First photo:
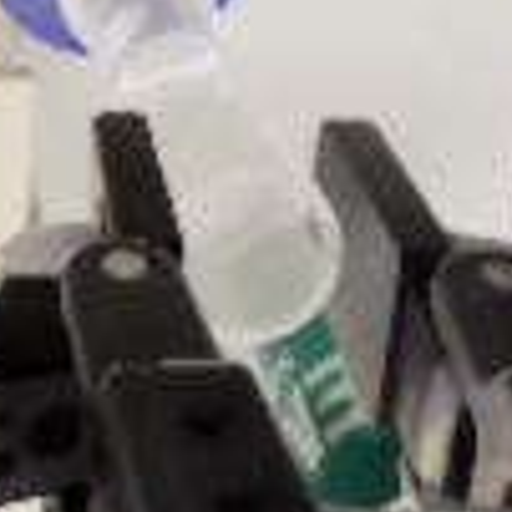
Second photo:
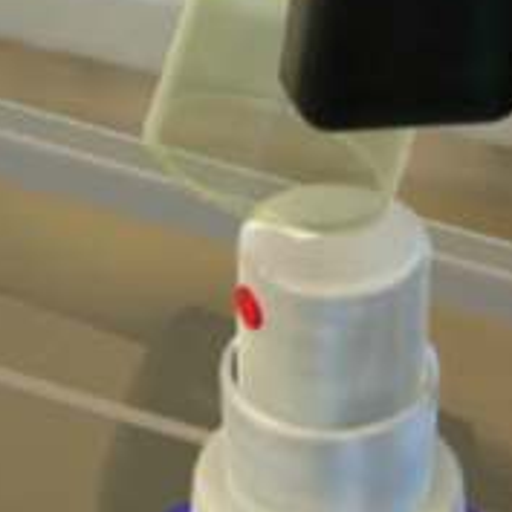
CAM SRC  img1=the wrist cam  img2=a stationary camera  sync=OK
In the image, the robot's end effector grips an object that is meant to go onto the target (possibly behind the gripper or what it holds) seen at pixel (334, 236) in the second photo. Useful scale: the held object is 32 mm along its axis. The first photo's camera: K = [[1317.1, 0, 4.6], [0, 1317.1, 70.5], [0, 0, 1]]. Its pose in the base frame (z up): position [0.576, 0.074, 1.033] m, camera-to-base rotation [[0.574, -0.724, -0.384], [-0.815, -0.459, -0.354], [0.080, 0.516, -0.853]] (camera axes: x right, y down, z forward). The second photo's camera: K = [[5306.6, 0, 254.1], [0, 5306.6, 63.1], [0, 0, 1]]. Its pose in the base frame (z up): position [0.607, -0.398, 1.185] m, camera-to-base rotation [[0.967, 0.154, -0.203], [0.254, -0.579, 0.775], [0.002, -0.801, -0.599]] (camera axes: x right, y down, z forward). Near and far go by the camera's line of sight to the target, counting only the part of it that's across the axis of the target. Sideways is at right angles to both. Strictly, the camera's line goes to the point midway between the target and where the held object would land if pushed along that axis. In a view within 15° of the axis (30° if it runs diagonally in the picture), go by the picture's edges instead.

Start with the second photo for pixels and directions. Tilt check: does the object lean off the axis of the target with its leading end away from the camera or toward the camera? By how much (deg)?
toward, 10.0 degrees
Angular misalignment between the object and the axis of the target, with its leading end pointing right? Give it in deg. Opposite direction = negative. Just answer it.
-15.8
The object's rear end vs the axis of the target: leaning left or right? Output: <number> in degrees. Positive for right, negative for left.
+15.8
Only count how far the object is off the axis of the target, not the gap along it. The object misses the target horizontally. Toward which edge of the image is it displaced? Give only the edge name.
left
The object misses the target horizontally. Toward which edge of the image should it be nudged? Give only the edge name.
right
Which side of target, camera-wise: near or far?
Near.
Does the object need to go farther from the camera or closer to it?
Farther from the camera, by 5.4 mm.
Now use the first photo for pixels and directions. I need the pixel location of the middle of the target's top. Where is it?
[171, 84]
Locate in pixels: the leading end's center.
[203, 176]
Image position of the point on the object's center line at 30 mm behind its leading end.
[245, 251]
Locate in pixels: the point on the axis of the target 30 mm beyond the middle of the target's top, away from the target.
[216, 207]
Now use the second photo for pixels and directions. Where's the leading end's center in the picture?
[268, 165]
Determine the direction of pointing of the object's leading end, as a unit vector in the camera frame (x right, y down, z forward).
[-0.28, 0.86, 0.44]
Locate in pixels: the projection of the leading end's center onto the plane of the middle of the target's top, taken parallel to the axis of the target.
[267, 271]
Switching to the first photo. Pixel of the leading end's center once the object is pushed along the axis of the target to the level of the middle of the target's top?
[186, 127]
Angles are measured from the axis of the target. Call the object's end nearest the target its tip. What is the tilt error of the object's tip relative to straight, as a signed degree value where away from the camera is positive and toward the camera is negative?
+18.4°
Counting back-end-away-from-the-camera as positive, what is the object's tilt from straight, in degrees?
-18.4 degrees
